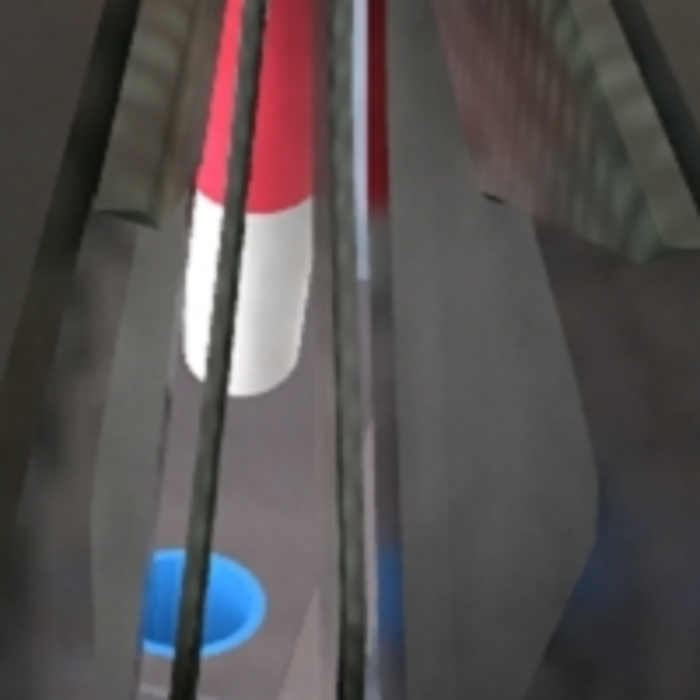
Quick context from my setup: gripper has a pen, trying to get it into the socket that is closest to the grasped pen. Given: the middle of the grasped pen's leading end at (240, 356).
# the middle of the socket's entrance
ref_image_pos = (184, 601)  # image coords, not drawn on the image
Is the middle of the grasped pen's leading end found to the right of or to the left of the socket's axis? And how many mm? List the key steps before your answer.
Leading end at (240, 356), socket at (184, 601)
Gap along the axis ≈ 19.1 mm
Pushed straight in, it lands at (220, 579)
Its miss has a component of 34.8 px right
Scale that way ≈ 13.85 px/mm
Offset = 34.8 / 13.85 = 2.5 mm
Final answer: 2.5 mm right
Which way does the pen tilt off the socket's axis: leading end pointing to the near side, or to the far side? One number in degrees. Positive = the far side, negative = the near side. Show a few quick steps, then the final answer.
If it were straight, the pen would be seen about 58° from end-on
It's seen about 37° from end-on
Its tail end leans 58 - 37 = 21° to the near side, so its leading end points to the far side
Final answer: 21
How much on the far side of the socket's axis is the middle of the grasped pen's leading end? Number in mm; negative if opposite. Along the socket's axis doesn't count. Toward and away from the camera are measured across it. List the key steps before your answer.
Leading end at (240, 356), socket at (184, 601)
Gap along the axis ≈ 19.1 mm
Pushed straight in, it lands at (220, 579)
Its miss has a component of 23.6 px to the far side
Scale that way ≈ 9.03 px/mm
Offset = 23.6 / 9.03 = 2.6 mm
Final answer: 2.6
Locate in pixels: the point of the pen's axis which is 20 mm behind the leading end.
(256, 162)
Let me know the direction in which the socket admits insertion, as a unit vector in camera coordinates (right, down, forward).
[-0.11, 0.92, 0.38]
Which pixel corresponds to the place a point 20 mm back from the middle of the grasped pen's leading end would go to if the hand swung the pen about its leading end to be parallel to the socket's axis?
(264, 95)
